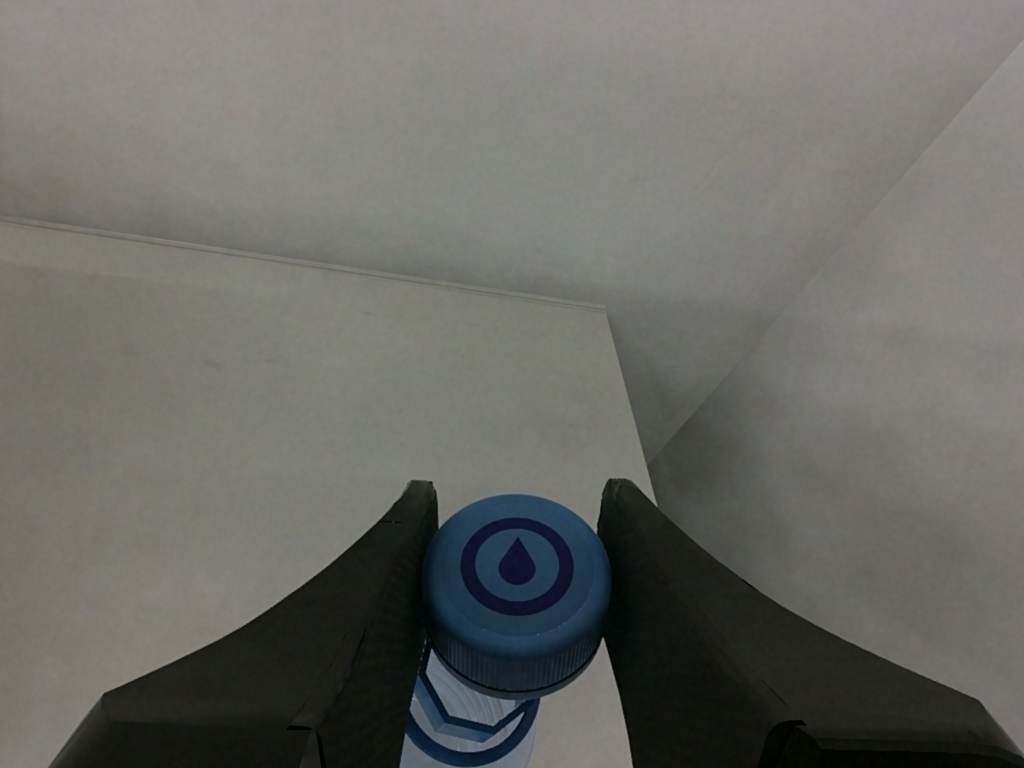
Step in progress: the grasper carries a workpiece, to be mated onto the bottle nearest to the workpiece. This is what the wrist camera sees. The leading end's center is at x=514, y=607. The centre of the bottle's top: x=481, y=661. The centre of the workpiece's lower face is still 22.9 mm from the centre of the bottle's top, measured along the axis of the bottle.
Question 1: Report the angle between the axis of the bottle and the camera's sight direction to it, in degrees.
19 degrees
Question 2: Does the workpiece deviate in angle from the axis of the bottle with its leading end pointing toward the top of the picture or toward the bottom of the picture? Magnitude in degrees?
Down, 11 degrees
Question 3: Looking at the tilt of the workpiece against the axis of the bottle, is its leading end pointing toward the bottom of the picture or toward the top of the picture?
Down
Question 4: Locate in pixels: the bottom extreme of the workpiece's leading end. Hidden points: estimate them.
x=515, y=701
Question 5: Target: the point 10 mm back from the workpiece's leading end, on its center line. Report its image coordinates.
x=516, y=574
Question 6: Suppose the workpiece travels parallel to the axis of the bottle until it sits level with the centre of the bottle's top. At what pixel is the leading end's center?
x=483, y=644
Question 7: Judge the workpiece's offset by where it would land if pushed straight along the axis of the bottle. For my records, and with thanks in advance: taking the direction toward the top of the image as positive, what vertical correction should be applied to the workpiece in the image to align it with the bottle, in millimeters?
-3 mm
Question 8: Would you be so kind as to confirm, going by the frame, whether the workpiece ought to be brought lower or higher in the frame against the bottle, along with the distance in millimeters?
Lower, 3 mm
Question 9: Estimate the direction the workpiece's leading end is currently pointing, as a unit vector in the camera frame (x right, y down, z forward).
[-0.02, 0.77, 0.63]
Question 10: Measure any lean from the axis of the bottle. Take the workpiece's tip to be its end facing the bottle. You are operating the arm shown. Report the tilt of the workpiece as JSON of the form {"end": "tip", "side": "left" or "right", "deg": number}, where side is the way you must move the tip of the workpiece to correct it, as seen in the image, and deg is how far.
{"end": "tip", "side": "left", "deg": 14}
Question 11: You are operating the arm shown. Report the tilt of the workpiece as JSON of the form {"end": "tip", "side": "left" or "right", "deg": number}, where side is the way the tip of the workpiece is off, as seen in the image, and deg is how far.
{"end": "tip", "side": "right", "deg": 14}
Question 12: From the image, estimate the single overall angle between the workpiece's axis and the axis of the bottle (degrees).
19 degrees
